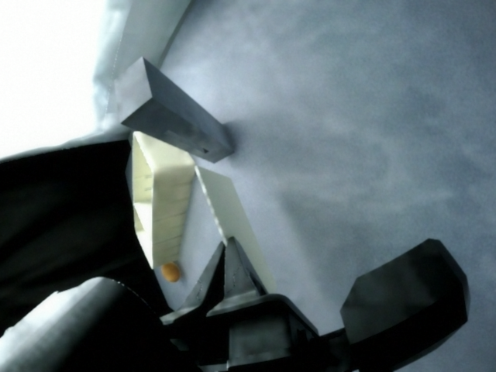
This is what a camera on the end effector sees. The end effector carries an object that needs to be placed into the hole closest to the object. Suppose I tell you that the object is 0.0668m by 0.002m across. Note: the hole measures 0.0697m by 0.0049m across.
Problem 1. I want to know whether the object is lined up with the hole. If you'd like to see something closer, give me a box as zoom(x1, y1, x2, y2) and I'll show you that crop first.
zoom(110, 80, 340, 310)
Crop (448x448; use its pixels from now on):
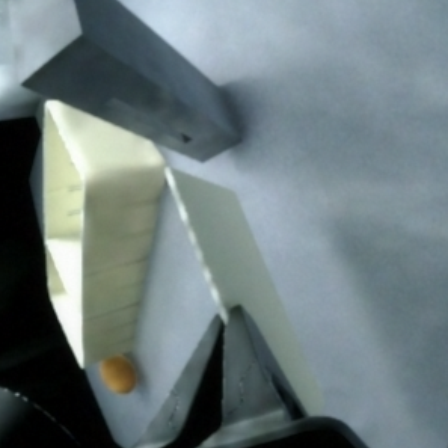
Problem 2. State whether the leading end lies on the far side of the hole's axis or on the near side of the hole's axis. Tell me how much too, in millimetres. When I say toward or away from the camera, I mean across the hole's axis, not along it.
0.2 mm to the far side
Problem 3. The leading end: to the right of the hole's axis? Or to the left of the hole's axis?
Right
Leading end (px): (204, 181)
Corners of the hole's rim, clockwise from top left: (103, 104), (113, 97), (193, 139), (185, 143)
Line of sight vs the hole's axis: 63 deg
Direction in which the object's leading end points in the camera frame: [-0.39, -0.90, 0.20]
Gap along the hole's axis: 33.7 mm
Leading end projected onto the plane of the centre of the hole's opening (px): (178, 114)
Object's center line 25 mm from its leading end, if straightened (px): (227, 235)
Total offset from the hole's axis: 11.2 mm
